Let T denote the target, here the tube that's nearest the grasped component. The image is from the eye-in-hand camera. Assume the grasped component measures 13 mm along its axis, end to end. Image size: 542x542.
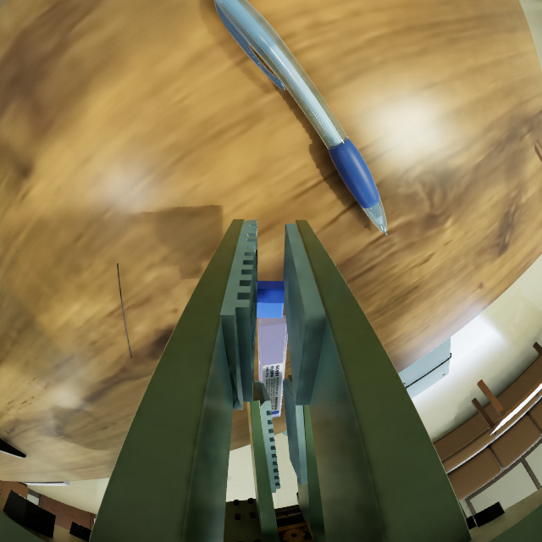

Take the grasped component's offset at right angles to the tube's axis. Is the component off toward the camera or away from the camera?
toward the camera
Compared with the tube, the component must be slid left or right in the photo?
Right
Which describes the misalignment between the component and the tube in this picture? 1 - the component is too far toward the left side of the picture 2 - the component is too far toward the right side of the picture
1
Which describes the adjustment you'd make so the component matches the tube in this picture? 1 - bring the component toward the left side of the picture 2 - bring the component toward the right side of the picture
2
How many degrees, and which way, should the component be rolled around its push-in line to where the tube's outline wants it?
10° counterclockwise.
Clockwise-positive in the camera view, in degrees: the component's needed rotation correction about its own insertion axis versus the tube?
-10°
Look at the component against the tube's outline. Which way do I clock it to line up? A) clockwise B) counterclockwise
B
